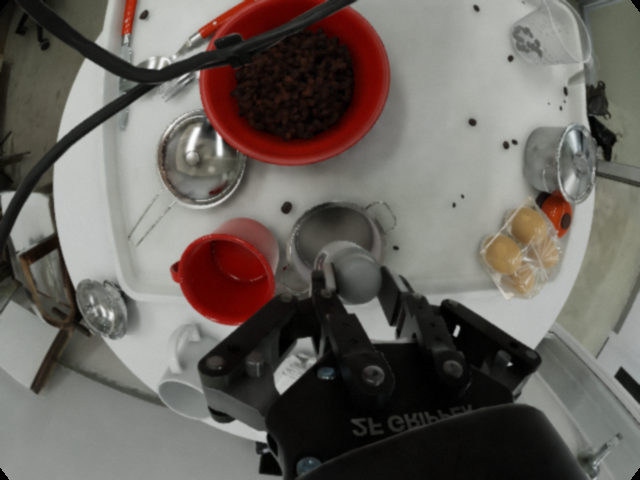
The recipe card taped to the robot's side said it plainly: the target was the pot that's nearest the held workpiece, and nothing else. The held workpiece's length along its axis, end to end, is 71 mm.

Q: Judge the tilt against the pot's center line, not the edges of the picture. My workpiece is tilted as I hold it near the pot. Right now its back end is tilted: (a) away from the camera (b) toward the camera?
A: b

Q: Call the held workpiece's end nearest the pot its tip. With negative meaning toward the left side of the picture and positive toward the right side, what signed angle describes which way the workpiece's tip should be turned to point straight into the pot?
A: +7°
